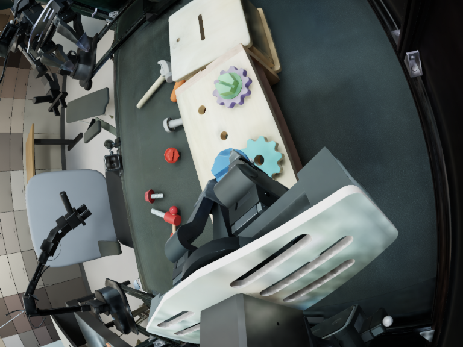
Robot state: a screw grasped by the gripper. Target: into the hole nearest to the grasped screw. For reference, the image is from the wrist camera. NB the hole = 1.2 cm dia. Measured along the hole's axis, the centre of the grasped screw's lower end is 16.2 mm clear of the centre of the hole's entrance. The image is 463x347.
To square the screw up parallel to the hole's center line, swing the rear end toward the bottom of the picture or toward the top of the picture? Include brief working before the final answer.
Leading end at [249, 163]
50 mm back along its center line: [229, 169]
If it were straight, that would be at [222, 163]
The difference has a component of 5.5 px toward the bottom of the picture
At about 1.19 px/mm, that's 5.5 / 1.19 = 4.6 mm
Its rear end leans asin(4.6 / 50) = 5° that way, so its leading end points toward the top of the picture
=> up
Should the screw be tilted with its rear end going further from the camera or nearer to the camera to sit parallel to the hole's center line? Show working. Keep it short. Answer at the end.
If it were straight, the screw would be seen about 28° from end-on
It's seen about 21° from end-on
Its rear end leans 28 - 21 = 7° nearer to the camera, so its leading end points further from the camera
=> further
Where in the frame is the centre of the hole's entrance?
[259, 160]
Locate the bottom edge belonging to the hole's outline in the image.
[259, 165]
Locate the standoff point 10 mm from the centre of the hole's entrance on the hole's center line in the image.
[255, 160]
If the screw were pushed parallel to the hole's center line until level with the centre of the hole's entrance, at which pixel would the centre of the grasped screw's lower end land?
[256, 163]
